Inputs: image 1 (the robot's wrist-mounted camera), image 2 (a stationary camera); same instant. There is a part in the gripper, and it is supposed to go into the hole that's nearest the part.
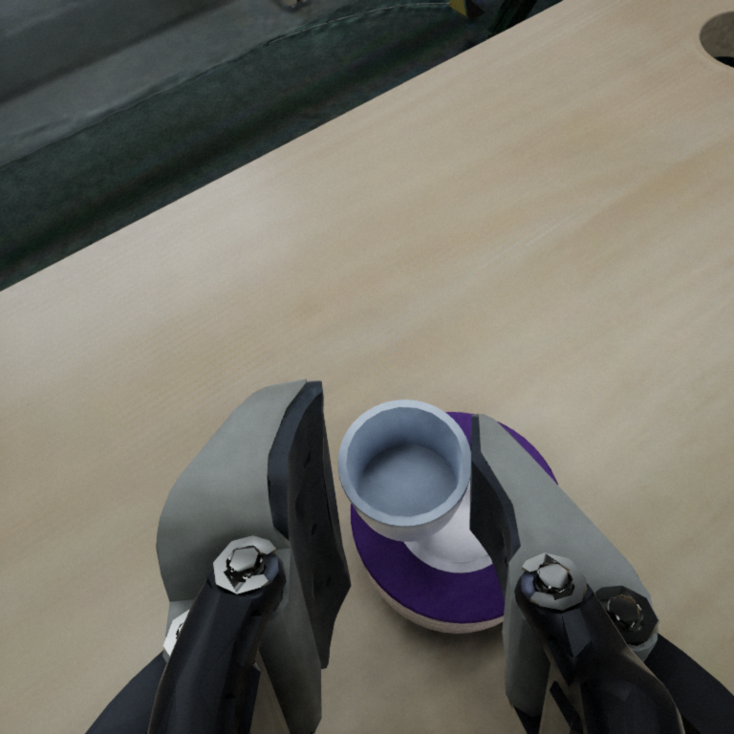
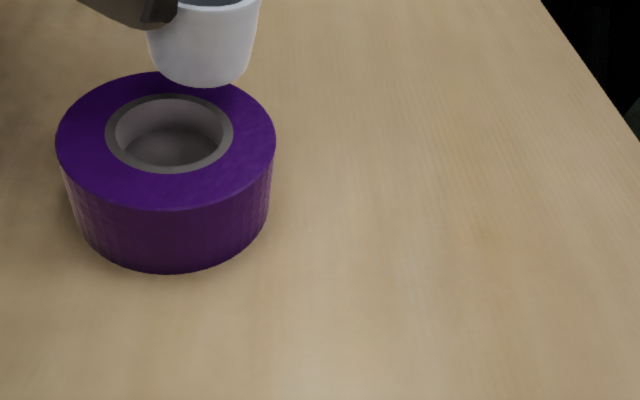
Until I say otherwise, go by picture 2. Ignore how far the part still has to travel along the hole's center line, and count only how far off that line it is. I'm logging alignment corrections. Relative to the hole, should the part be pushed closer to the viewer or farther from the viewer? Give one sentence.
It should be pushed closer to the viewer.
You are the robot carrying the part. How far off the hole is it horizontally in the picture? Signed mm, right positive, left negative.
+8.7 mm
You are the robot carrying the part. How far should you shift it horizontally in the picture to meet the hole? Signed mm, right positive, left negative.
-8.7 mm
